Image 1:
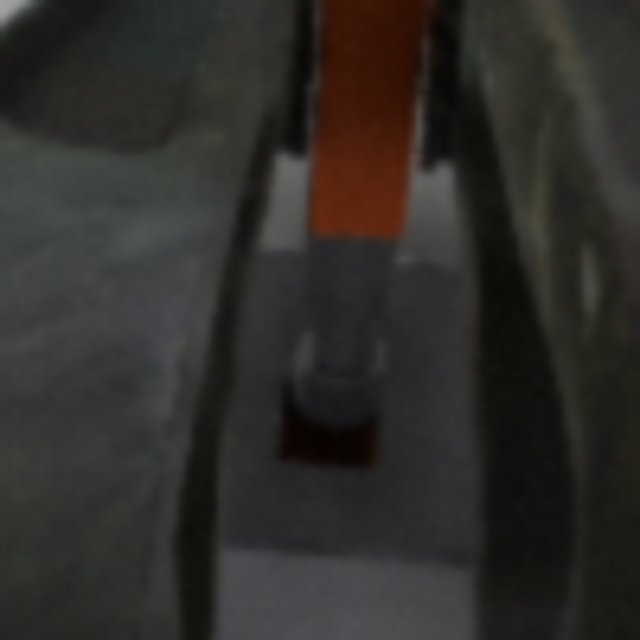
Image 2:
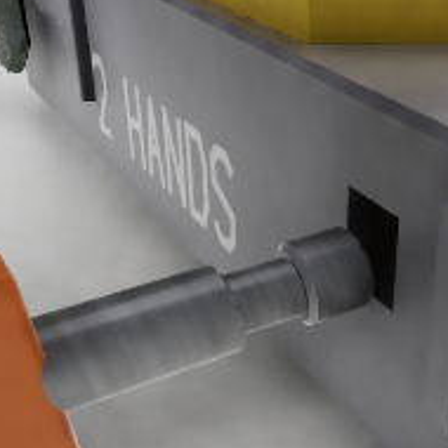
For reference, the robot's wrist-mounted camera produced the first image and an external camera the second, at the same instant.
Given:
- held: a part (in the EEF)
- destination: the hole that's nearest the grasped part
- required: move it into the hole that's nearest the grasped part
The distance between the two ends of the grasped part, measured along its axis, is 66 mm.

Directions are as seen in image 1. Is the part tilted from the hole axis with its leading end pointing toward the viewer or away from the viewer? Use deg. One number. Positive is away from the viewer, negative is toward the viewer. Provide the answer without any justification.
-8

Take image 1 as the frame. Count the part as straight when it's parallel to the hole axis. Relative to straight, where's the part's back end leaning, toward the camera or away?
It's leaning away from the camera.
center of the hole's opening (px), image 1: x=330, y=424
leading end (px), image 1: x=337, y=401
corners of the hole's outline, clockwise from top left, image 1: x=284, y=380, x=382, y=388, x=379, y=469, x=277, y=461
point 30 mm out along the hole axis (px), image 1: x=355, y=212
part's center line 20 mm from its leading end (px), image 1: x=350, y=241
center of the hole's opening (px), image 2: x=370, y=248
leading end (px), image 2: x=355, y=265
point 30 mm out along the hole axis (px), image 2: x=27, y=304
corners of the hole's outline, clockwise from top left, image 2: x=348, y=184, x=399, y=217, x=393, y=312, x=346, y=274
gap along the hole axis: 1 mm
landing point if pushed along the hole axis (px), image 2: x=368, y=263
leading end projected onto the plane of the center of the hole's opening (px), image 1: x=336, y=410
